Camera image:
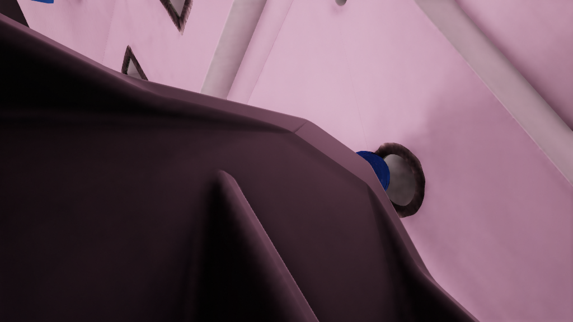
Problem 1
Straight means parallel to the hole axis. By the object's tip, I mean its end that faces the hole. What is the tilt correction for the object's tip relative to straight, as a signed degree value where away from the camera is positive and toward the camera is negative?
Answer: -27°

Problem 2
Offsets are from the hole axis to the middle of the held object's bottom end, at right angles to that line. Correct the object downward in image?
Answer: Yes

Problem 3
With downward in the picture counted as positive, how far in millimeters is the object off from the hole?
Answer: -2 mm

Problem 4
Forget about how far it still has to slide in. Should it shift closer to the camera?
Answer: Yes
